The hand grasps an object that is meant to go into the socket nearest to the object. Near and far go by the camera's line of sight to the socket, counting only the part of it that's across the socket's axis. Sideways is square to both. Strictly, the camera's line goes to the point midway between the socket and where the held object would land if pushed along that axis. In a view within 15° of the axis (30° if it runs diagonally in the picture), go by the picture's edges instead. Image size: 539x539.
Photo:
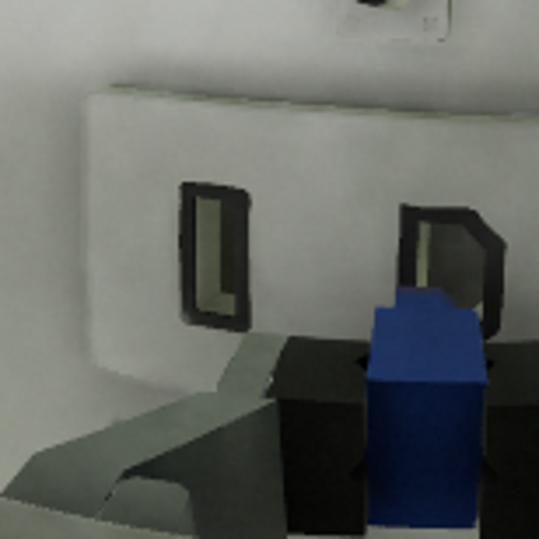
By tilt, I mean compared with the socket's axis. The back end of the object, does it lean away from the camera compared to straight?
Yes

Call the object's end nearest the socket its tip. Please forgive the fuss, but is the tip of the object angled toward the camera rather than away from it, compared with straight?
Yes

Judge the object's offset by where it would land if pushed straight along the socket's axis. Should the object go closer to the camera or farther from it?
Closer

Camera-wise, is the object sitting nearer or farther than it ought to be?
farther

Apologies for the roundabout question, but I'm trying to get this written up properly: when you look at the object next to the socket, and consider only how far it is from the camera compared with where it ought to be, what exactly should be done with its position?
Move it closer to the camera

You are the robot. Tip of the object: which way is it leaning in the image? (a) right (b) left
b

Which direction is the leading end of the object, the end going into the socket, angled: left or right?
left
